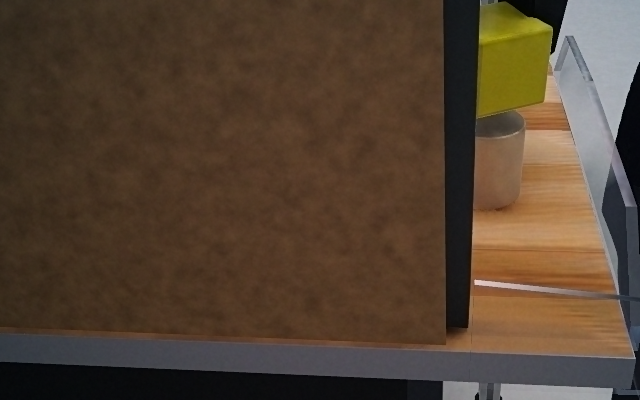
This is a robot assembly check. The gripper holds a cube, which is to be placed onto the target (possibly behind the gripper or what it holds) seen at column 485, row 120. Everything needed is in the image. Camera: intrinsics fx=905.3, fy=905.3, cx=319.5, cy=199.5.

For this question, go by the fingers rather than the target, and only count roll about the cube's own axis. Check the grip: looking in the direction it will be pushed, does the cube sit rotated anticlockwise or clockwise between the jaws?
It sits rotated anticlockwise between the jaws.
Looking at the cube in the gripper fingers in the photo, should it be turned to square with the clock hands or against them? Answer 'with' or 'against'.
with
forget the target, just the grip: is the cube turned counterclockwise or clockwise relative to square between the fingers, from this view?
counterclockwise
